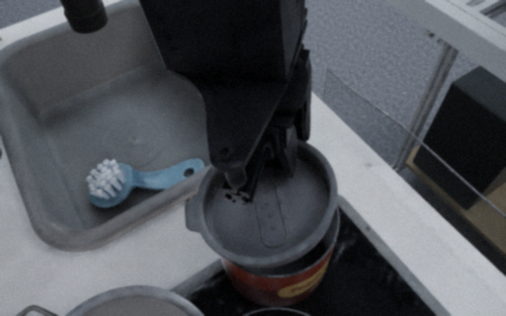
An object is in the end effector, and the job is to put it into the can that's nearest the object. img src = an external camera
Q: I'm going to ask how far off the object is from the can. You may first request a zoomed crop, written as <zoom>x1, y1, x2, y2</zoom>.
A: <zoom>150, 36, 430, 316</zoom>
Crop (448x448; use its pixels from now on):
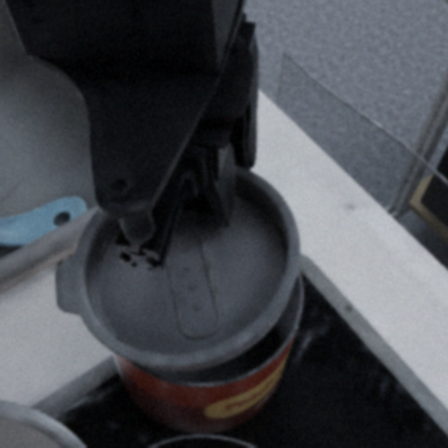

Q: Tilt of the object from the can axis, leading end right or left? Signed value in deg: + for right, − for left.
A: 13.1

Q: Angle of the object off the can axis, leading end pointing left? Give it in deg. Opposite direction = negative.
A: -13.1

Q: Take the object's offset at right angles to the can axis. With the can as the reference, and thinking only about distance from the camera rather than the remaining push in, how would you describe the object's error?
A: Closer to the camera than the target

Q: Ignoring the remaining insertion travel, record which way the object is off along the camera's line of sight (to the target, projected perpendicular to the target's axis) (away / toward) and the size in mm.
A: Toward, 2.9 mm

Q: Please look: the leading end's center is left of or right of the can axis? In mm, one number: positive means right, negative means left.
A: -2.9

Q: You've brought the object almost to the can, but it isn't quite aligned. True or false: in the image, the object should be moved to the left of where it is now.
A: False
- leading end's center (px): [189, 269]
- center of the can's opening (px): [199, 285]
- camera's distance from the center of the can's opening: 20.2 cm
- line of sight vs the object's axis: 31.9 deg
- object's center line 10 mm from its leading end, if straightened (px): [189, 252]
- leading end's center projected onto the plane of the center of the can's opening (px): [190, 293]
